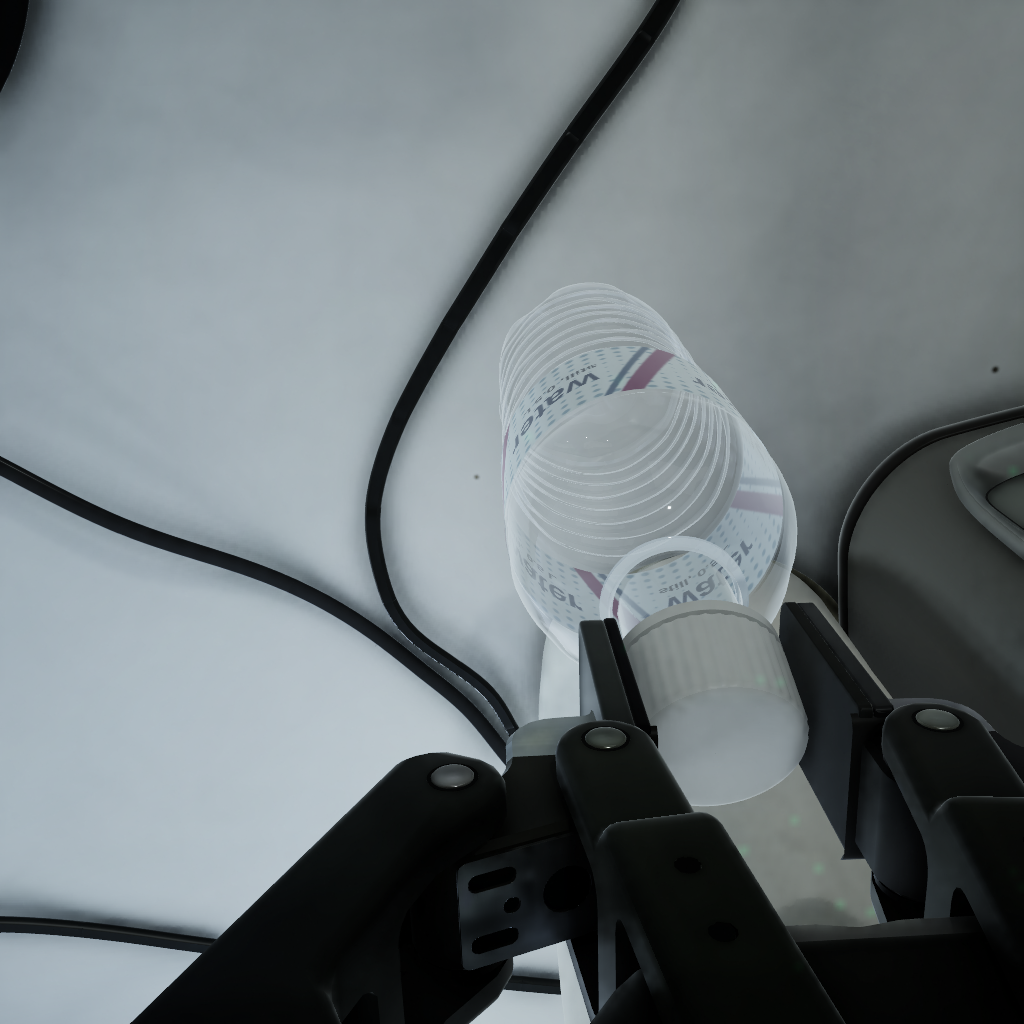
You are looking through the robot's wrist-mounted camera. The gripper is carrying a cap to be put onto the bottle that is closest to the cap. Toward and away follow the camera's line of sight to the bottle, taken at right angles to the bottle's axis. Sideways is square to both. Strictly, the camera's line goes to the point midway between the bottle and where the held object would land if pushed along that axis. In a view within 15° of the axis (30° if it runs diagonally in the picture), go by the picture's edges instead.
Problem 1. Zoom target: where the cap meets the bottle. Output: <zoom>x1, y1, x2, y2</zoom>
<zoom>490, 450, 860, 820</zoom>
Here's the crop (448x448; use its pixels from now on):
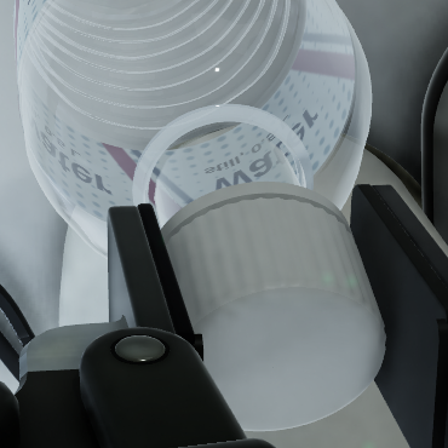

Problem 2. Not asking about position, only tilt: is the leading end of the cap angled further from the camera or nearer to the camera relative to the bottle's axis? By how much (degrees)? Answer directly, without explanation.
13 deg nearer

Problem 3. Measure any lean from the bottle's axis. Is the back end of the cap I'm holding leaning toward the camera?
No.

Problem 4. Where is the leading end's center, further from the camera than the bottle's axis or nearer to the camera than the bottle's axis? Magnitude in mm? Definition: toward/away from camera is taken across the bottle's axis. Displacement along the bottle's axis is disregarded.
6.7 mm nearer

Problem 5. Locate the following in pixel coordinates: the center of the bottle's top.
(242, 243)

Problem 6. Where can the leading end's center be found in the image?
(249, 259)

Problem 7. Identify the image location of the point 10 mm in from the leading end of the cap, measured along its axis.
(264, 315)

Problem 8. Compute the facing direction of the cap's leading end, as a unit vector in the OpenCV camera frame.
[-0.05, -0.59, 0.80]

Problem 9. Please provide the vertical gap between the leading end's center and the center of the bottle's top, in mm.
15.1

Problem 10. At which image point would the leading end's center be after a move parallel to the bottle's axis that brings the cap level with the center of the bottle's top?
(229, 204)

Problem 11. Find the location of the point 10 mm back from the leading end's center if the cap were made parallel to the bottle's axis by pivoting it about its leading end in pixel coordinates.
(265, 300)
